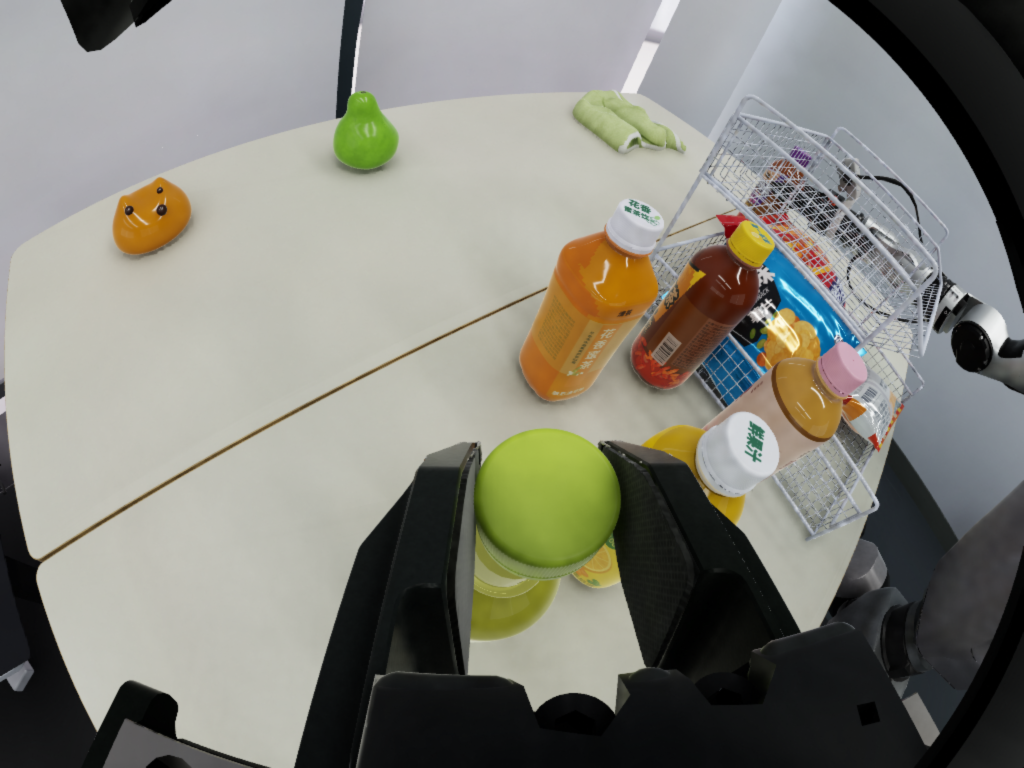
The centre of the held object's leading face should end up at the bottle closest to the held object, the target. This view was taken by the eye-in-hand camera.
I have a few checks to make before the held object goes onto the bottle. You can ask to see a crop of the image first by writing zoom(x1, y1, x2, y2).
zoom(420, 430, 610, 620)
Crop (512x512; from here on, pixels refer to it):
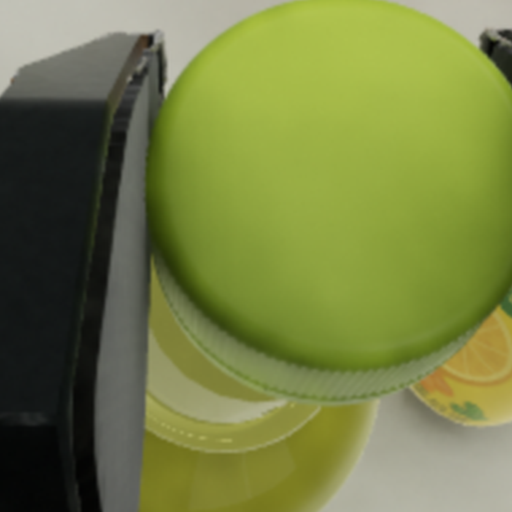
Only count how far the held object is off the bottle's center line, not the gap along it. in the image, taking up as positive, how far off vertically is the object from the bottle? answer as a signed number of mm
-2 mm
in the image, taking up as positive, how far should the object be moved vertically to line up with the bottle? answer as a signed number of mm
+2 mm
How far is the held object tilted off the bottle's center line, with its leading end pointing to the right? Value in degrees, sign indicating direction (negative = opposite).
13
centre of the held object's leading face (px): (327,235)
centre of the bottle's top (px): (255,290)
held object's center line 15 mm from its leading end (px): (343,181)
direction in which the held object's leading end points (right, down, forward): [-0.02, 0.53, 0.85]
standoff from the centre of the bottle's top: 27 mm
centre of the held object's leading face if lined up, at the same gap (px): (333,218)
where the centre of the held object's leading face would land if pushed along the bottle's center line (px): (250,304)
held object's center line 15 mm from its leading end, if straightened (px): (388,180)
